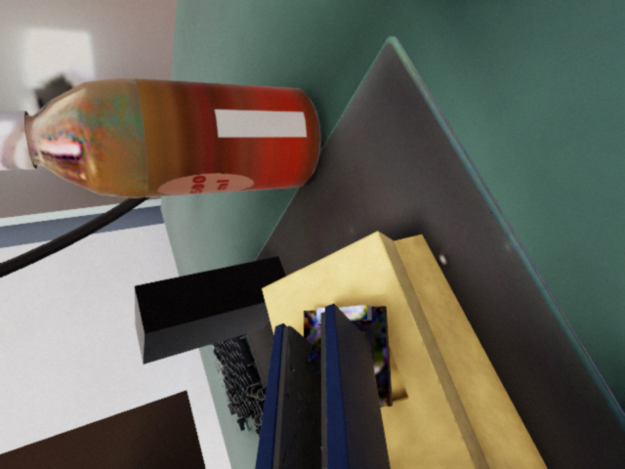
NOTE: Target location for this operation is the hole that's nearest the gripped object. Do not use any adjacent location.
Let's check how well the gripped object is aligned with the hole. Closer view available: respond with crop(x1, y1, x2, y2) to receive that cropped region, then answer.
crop(250, 220, 490, 460)
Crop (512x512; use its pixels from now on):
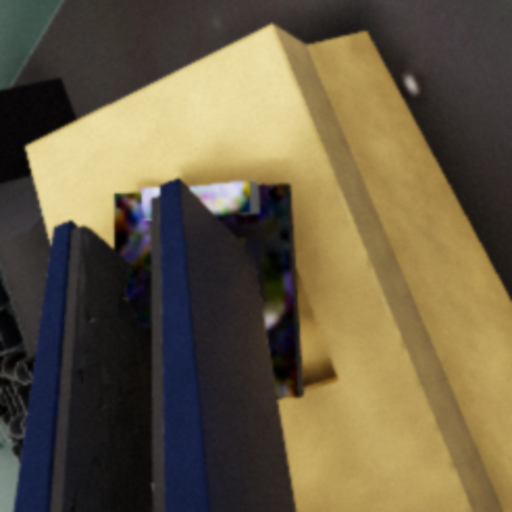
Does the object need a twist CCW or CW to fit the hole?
It needs an 18° twist CCW.
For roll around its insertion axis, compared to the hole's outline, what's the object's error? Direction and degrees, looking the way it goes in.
Clockwise 18°
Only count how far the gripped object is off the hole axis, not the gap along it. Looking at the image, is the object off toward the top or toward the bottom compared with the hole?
It's off toward the top of the image.
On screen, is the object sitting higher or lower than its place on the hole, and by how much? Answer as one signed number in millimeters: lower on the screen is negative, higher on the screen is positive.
+4.2 mm
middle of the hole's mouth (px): (213, 307)
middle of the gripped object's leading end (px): (204, 286)
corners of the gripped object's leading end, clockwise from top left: (121, 194), (290, 184), (304, 395), (122, 384)
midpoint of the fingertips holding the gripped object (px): (155, 246)
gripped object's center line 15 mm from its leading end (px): (171, 289)
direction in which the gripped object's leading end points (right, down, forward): [0.48, 0.23, 0.85]
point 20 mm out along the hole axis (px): (169, 315)
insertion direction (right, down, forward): [0.48, 0.21, 0.85]
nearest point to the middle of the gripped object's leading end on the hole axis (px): (205, 309)
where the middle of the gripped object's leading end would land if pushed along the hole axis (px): (213, 285)
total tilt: 1 degree
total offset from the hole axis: 0.0042 m
